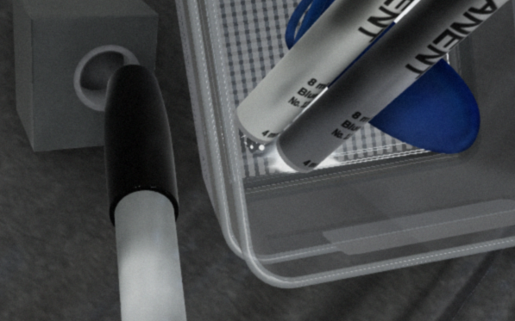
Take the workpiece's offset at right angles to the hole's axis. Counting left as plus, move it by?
3.1 mm
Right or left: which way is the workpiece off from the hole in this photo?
It's off to the right.
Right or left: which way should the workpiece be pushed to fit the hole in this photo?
It should be pushed to the left.
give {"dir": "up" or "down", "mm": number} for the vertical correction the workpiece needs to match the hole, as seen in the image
{"dir": "down", "mm": 2.8}
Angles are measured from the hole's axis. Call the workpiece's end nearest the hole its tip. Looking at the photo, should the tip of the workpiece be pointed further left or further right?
It should be pointed further left.
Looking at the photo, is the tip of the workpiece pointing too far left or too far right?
It's pointing too far right.
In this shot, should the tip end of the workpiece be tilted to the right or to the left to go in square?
It should be tilted to the left.
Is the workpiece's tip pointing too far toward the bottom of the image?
No
